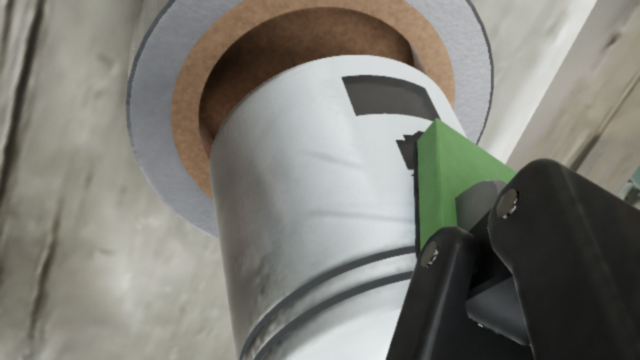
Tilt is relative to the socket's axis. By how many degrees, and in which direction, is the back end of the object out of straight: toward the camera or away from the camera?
9°, away from the camera
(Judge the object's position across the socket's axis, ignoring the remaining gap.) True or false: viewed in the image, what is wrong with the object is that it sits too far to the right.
True
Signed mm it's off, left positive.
-1.2 mm
